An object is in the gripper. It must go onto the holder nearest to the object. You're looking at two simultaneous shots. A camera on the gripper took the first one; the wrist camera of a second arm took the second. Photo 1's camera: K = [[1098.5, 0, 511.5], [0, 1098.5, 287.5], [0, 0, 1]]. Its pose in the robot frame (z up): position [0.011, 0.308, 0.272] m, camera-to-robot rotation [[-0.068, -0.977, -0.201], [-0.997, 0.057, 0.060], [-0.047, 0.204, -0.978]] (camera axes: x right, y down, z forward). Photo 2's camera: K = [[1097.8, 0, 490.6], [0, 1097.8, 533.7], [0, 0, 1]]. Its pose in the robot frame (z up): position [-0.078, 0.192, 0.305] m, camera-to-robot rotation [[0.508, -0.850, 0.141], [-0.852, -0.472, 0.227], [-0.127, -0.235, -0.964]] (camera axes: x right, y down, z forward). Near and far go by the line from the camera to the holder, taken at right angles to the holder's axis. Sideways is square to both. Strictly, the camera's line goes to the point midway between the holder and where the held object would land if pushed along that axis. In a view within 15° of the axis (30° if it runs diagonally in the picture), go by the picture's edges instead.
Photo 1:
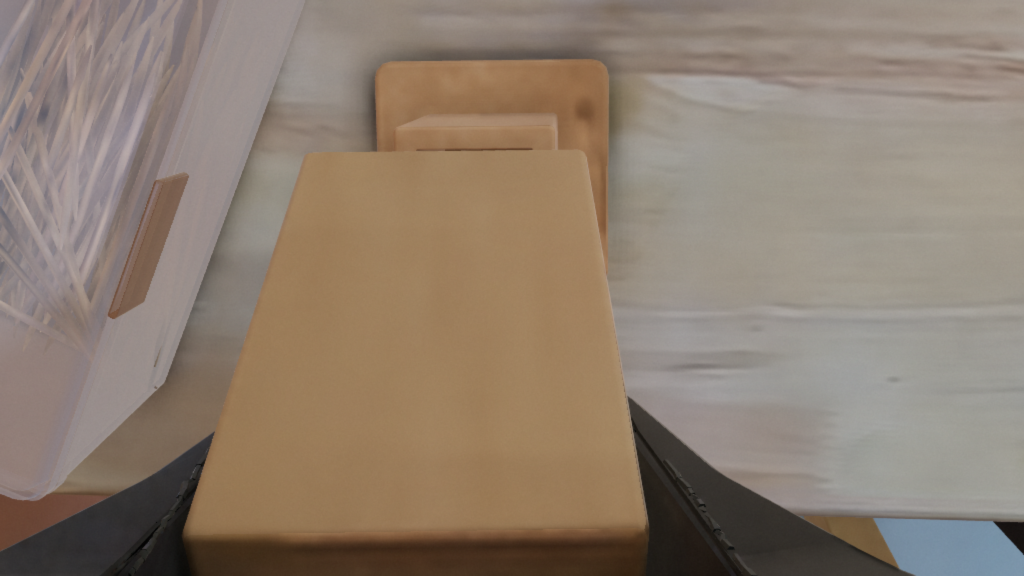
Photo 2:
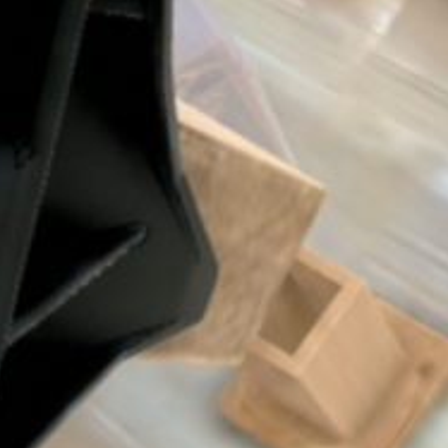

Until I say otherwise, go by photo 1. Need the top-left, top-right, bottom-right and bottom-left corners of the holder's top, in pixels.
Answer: [391, 125], [556, 124], [556, 284], [396, 284]

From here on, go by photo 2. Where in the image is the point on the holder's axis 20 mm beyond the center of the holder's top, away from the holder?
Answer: [255, 262]

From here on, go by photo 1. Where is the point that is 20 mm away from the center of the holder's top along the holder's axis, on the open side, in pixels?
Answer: [466, 220]

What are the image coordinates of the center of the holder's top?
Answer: [475, 205]

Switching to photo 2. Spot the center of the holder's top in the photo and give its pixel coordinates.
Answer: [281, 300]

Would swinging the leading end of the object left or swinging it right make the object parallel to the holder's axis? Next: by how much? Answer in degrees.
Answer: 19 degrees left

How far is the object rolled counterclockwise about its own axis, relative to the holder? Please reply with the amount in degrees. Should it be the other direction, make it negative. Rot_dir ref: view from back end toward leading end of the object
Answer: 0

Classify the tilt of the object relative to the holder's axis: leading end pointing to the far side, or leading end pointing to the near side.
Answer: Far side

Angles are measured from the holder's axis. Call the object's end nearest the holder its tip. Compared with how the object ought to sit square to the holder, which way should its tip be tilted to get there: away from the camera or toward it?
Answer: Toward it

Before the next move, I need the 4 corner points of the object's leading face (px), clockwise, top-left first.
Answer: [171, 94], [330, 188], [241, 369], [91, 273]

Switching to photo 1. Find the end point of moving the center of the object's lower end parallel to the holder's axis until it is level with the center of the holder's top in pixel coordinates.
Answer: [471, 231]

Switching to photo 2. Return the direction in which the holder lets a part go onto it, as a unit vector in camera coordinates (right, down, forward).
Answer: [0.13, 0.24, 0.96]

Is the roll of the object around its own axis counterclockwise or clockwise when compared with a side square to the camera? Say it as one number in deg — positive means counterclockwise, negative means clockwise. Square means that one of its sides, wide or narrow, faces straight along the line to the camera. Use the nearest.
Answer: -14

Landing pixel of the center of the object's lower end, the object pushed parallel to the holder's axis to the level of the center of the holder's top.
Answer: [268, 314]

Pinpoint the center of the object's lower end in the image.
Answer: [206, 232]

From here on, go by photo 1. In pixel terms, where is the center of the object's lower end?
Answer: [450, 270]

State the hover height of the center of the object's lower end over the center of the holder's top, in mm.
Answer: 41

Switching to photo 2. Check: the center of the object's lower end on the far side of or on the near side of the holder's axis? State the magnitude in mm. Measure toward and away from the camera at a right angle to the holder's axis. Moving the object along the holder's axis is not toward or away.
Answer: 1 mm to the near side

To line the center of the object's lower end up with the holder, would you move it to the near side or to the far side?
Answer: Far side
